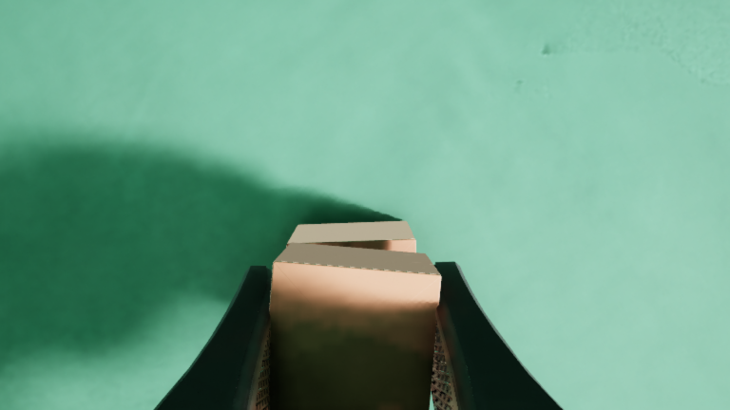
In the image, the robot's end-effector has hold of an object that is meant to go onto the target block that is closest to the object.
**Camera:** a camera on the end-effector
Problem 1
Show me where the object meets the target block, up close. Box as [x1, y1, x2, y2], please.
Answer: [230, 170, 470, 410]
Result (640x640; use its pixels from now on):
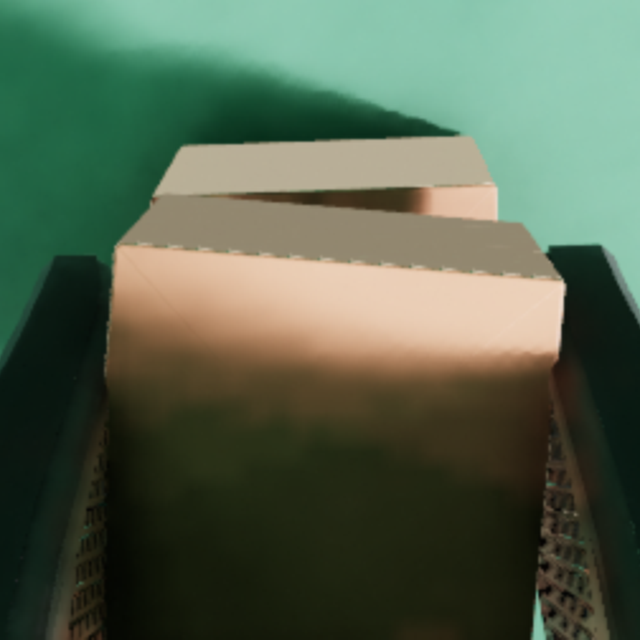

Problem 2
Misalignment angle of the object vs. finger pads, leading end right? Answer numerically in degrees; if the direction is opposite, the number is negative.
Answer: 0

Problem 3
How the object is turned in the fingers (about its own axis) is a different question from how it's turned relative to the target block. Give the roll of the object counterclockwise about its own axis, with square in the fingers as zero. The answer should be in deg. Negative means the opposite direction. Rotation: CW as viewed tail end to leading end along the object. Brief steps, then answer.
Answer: Across its leading end, its midline runs from [147, 365] to [509, 395]
Square in the fingers, that would run from [146, 384] to [510, 376]
So it's rolled about 6° clockwise
So: -6

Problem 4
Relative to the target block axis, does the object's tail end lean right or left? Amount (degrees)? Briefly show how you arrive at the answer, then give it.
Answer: Leading end at [328, 380]
20 mm back along its center line: [324, 439]
If it were straight, that would be at [326, 457]
The difference has a component of 2.3 px left
At about 13.64 px/mm, that's 2.3 / 13.64 = 0.2 mm
Its tail end leans asin(0.2 / 20) = 1° that way, so its leading end points right
So: 1° left

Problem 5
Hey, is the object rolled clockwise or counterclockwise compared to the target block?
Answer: Clockwise

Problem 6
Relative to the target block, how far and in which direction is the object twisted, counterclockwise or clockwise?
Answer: It's twisted 7° clockwise.

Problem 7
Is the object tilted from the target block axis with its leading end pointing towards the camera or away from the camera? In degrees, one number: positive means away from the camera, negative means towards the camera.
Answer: 4
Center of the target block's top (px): [329, 352]
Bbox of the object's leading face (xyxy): [134, 192, 525, 565]
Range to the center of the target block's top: 16.2 cm
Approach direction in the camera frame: [-0.01, -0.12, 0.99]
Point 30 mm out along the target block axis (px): [327, 463]
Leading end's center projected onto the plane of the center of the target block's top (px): [329, 353]
